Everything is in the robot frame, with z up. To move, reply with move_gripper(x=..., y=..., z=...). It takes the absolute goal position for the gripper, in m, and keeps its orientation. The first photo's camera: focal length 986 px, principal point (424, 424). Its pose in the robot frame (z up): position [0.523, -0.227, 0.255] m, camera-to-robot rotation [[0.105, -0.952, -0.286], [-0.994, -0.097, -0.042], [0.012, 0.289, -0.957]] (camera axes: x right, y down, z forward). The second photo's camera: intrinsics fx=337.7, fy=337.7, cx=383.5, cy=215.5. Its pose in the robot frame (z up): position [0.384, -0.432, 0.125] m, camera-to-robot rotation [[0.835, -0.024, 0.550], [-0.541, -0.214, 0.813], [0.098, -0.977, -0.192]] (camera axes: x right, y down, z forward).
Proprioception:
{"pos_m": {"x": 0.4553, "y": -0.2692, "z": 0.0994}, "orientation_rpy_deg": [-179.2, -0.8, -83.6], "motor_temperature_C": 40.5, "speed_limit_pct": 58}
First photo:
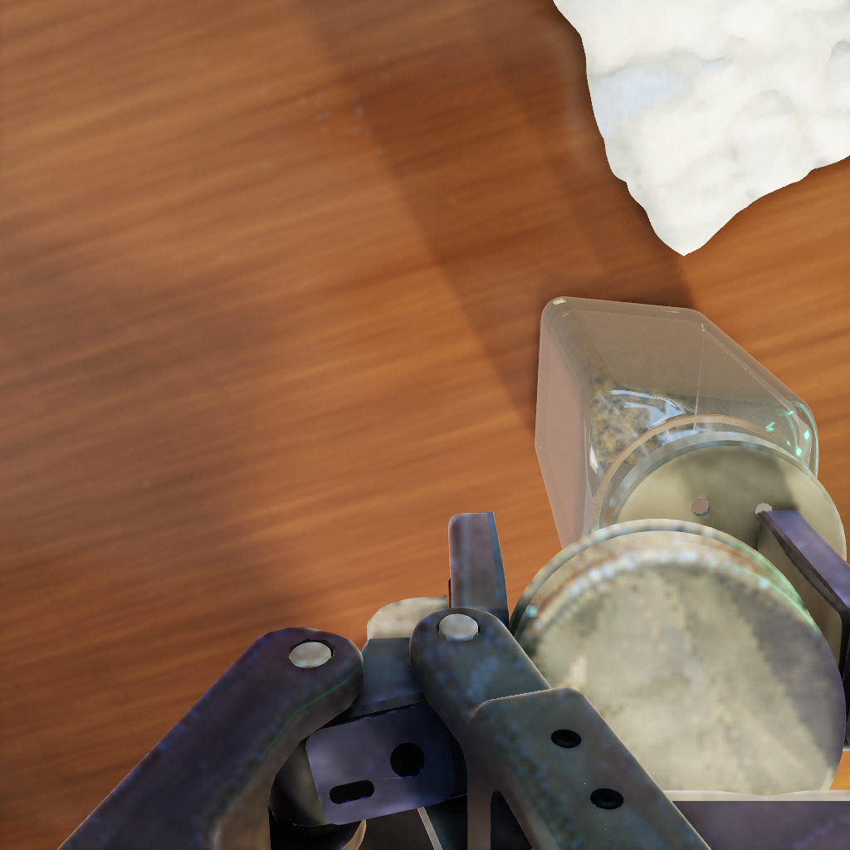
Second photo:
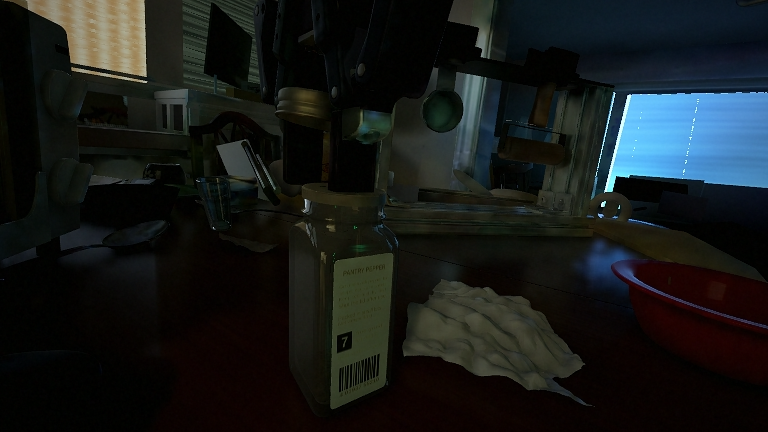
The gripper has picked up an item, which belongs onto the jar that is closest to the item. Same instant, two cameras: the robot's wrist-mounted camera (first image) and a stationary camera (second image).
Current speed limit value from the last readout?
58%
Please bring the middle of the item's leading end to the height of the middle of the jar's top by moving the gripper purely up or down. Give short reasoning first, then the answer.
Now at {"x": 0.4553, "y": -0.2692, "z": 0.0994}
Move by {"x": 0.0000, "y": 0.0000, "z": -0.0284}
x: 0.4553 + 0.0000 = 0.4553
y: -0.2692 + 0.0000 = -0.2692
z: 0.0994 - 0.0284 = 0.0710
Answer: move_gripper(x=0.4553, y=-0.2692, z=0.0710)
